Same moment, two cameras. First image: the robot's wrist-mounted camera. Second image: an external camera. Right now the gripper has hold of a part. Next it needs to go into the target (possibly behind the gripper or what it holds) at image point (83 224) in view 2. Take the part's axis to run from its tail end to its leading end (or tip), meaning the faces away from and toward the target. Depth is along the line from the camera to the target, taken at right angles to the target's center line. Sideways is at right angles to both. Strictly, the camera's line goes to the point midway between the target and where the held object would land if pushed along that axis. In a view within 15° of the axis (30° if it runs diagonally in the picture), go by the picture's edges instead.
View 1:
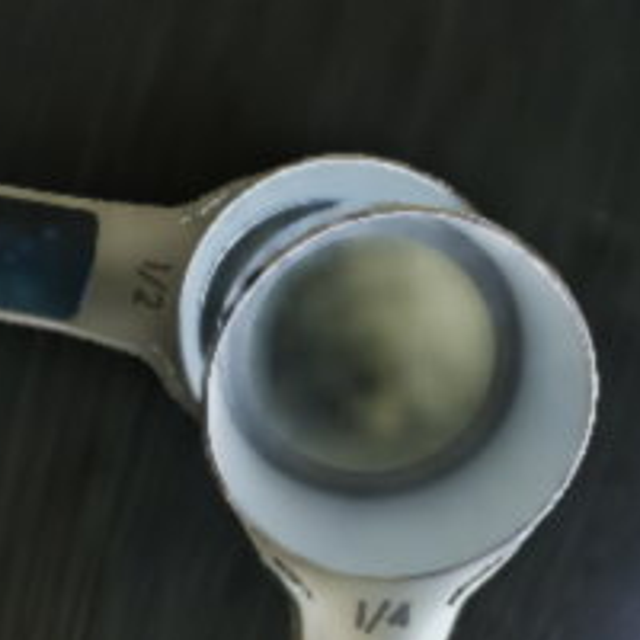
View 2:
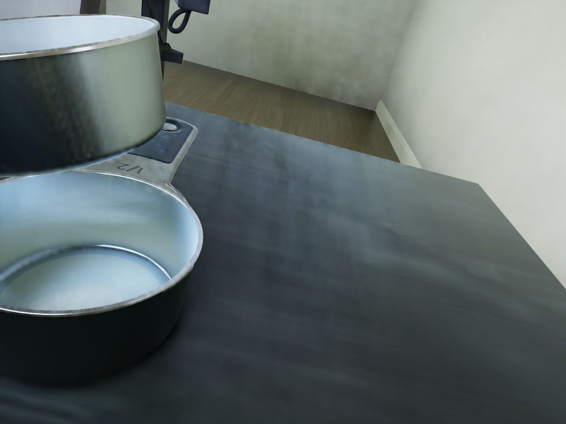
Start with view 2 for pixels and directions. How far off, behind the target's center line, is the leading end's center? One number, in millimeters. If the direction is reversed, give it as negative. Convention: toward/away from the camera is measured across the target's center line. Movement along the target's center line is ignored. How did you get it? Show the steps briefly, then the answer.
Leading end at (66, 133), target at (83, 224)
Gap along the axis ≈ 28.5 mm
Pushed straight in, it lands at (70, 219)
Its miss has a component of 6.0 px away from the viewer
Scale that way ≈ 1.85 px/mm
Offset = 6.0 / 1.85 = 3.2 mm
Final answer: +3.2
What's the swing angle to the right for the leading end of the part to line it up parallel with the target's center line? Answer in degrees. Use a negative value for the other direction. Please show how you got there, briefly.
Leading end at (66, 133)
20 mm back along its center line: (40, 56)
If it were straight, that would be at (63, 57)
The difference has a component of 23.8 px to the left
At about 4.77 px/mm, that's 23.8 / 4.77 = 5.0 mm
Its tail end leans asin(5.0 / 20) = 14° that way, so its leading end points to the right
Final answer: -14
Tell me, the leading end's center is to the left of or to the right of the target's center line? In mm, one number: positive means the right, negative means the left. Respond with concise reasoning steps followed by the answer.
Leading end at (66, 133), target at (83, 224)
Gap along the axis ≈ 28.5 mm
Pushed straight in, it lands at (70, 219)
Its miss has a component of 13.3 px to the left
Scale that way ≈ 3.67 px/mm
Offset = 13.3 / 3.67 = 3.6 mm
Final answer: -3.6
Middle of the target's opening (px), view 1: (355, 330)
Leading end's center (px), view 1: (373, 356)
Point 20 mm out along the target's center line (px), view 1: (377, 331)
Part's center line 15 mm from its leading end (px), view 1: (392, 385)
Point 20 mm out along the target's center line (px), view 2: (82, 166)
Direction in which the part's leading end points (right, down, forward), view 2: [0.02, 0.83, 0.55]
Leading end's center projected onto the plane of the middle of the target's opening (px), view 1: (344, 350)
